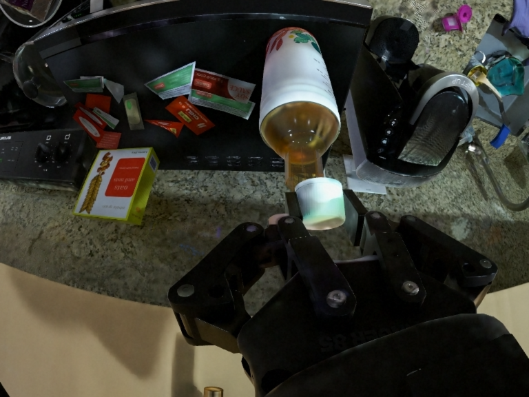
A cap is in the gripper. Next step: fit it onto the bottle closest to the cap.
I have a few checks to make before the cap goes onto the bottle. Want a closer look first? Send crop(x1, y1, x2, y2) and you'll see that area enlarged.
crop(260, 140, 370, 250)
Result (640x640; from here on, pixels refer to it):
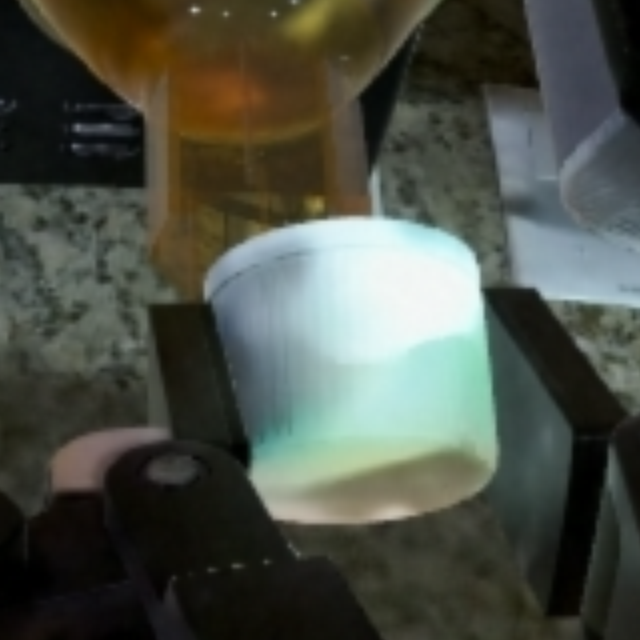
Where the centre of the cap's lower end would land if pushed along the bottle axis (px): [337, 247]
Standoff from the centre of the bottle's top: 4.7 mm
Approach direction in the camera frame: [0.03, -0.86, 0.51]
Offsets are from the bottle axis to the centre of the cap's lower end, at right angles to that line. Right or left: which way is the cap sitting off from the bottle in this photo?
right
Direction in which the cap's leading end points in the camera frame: [0.03, -0.91, 0.41]
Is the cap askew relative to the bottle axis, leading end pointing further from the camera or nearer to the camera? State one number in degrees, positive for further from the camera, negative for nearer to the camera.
-6
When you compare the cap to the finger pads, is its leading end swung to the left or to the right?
Right
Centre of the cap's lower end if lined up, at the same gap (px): [263, 286]
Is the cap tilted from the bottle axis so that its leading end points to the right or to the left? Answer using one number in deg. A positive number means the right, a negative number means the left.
1
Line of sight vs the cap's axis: 64°
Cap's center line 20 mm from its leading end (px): [350, 445]
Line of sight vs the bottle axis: 56°
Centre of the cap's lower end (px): [340, 281]
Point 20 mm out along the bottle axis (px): [270, 404]
